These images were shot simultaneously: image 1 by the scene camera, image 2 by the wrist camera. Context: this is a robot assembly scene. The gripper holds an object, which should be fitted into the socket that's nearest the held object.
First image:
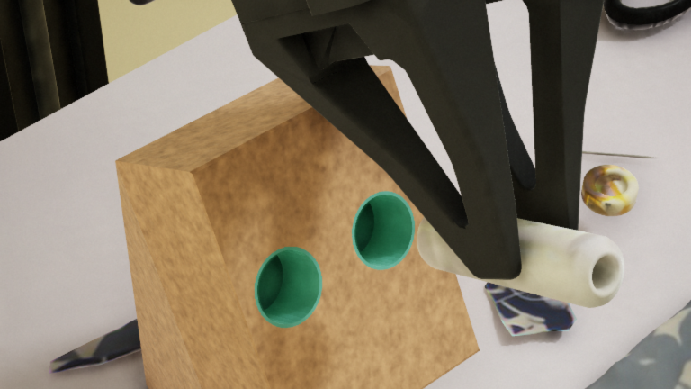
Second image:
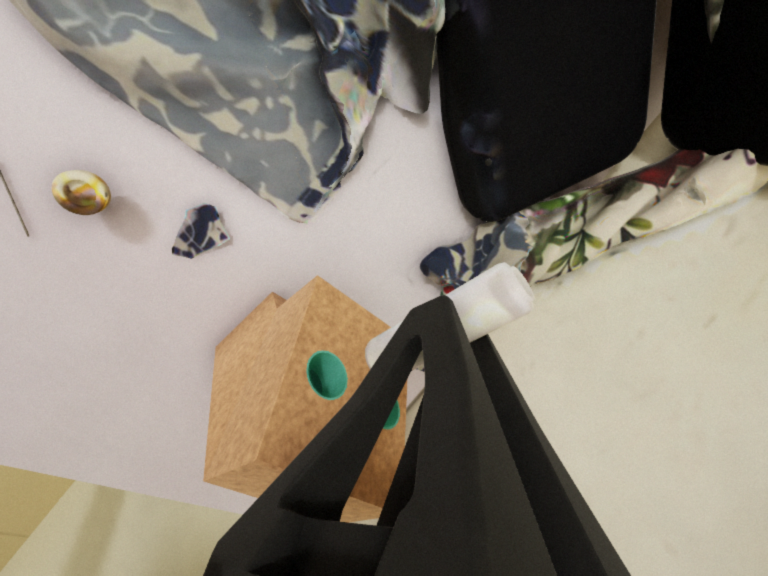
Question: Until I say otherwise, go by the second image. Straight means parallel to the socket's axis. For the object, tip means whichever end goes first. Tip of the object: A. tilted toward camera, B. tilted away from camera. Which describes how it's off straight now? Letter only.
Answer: A
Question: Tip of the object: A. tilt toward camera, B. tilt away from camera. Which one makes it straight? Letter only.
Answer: B
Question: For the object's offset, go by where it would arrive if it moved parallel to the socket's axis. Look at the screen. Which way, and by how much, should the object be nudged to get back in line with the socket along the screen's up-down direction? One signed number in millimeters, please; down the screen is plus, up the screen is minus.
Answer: -4.5 mm
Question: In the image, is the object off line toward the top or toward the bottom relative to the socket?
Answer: Toward the bottom
